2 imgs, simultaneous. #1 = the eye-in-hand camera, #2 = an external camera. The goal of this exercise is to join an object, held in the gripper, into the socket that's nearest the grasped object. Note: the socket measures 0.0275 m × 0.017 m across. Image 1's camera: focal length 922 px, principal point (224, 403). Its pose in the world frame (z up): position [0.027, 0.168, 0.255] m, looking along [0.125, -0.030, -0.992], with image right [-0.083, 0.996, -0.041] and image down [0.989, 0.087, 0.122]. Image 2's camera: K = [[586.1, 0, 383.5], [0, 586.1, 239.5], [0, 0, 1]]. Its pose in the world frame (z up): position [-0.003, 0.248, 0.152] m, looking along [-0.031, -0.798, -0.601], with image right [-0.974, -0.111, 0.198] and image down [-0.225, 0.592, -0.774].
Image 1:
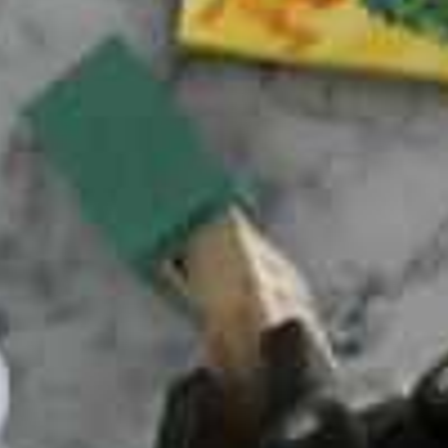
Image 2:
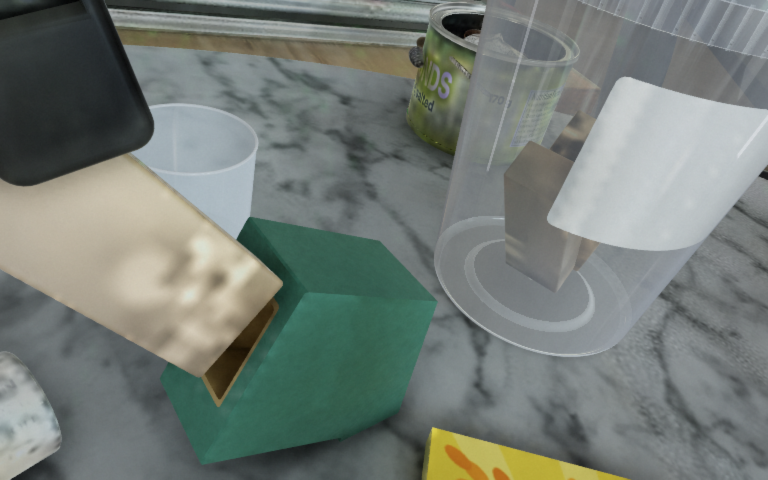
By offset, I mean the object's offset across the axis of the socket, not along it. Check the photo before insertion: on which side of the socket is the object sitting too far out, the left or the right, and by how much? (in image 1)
The right, 5 mm

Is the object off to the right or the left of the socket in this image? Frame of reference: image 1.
The right

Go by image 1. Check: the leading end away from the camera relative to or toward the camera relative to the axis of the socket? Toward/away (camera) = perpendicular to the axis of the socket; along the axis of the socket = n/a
toward

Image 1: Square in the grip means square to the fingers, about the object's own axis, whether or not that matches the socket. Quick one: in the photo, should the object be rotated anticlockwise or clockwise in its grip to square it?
It should be rotated clockwise in its grip.

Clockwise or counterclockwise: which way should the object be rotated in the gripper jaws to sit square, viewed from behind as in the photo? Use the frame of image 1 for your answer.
Clockwise

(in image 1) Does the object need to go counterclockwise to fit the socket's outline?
No

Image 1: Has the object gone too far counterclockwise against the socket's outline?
Yes

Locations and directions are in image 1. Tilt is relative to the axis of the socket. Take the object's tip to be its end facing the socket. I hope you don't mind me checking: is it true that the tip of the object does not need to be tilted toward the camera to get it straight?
No

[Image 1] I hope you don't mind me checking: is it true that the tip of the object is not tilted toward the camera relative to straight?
Yes

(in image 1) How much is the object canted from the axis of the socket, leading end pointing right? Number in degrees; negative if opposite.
13

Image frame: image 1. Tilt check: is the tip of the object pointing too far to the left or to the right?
right

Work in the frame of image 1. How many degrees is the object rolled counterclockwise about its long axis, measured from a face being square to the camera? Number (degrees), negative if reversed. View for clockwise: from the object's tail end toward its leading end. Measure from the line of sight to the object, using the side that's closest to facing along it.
23
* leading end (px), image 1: (240, 258)
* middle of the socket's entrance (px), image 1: (214, 264)
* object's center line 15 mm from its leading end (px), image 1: (256, 305)
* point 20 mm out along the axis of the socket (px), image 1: (263, 331)
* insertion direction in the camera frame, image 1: [-0.53, -0.77, 0.36]
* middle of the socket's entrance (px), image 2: (230, 330)
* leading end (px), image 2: (230, 314)
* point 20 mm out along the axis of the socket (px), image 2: (147, 330)
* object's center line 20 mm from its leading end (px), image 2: (158, 265)
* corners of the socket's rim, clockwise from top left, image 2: (240, 260), (275, 309), (219, 401), (190, 349)
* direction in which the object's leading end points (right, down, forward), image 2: [0.49, 0.55, 0.68]
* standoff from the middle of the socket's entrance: 8 mm
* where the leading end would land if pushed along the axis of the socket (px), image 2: (259, 315)
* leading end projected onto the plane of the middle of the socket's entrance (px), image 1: (221, 232)
